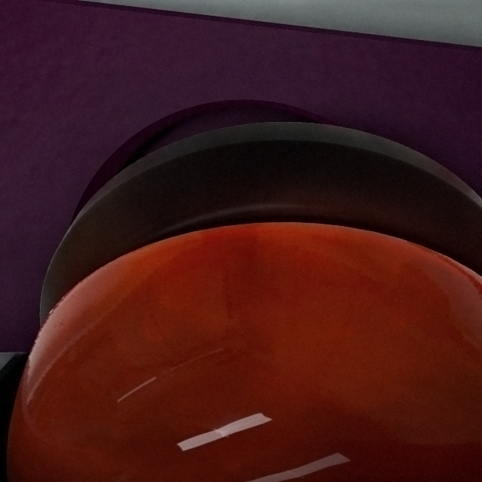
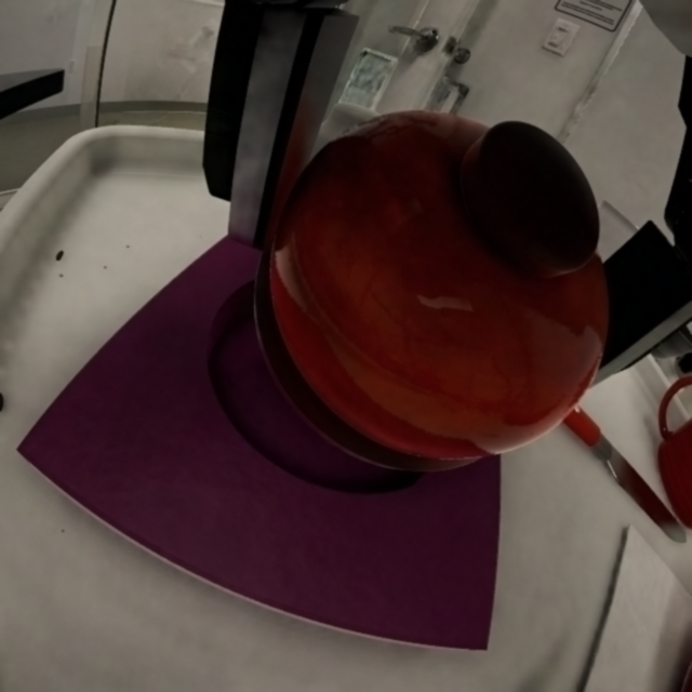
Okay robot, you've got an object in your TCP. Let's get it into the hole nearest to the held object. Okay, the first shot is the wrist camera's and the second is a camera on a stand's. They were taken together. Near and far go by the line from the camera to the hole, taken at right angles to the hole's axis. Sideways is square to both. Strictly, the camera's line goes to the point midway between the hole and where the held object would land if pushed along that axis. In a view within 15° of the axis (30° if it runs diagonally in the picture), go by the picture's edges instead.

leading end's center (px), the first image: (279, 334)
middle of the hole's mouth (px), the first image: (242, 289)
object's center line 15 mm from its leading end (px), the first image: (279, 414)
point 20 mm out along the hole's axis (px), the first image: (234, 322)
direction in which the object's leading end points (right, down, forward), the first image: [0.06, -0.58, 0.81]
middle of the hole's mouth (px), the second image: (349, 357)
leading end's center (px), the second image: (414, 309)
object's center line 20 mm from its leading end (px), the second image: (460, 267)
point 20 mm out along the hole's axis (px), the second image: (380, 304)
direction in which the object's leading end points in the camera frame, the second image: [-0.26, 0.29, 0.92]
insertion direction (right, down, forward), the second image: [-0.35, 0.64, 0.68]
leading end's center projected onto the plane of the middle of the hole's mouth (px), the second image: (374, 369)
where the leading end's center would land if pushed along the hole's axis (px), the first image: (278, 293)
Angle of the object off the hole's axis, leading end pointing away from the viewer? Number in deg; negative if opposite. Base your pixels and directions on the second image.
24
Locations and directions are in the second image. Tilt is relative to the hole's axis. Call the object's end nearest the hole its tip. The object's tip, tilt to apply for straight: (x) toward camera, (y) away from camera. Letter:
x
